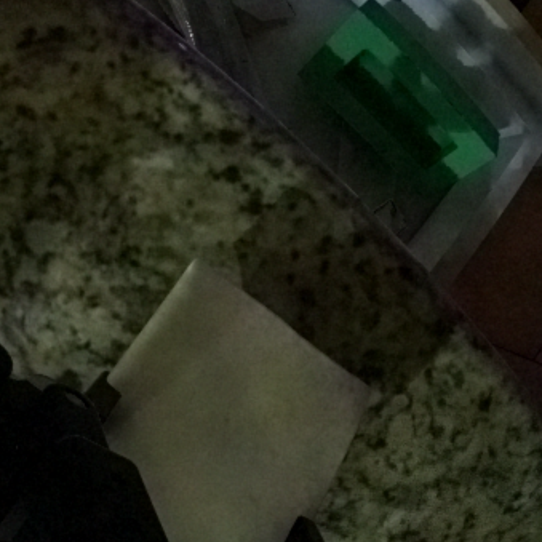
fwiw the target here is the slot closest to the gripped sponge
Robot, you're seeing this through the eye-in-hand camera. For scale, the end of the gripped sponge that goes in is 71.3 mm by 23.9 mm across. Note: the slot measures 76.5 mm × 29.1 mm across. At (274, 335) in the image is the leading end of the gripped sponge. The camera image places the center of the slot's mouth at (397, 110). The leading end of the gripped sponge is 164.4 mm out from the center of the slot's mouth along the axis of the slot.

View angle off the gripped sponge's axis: 59°
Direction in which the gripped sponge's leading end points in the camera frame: [0.49, -0.69, 0.53]
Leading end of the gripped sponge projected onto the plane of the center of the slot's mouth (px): (400, 104)
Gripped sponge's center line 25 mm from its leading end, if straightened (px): (237, 398)
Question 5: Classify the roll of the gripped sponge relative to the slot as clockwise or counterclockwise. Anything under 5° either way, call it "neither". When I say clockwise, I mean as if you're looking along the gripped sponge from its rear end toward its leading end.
Counterclockwise
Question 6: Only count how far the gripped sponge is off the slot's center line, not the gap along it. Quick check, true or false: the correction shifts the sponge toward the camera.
False
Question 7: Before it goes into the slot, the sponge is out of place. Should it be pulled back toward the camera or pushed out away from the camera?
Pushed out
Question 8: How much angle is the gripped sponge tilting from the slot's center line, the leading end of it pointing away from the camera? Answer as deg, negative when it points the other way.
1
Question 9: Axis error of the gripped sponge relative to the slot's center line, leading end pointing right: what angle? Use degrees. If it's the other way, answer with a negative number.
-1
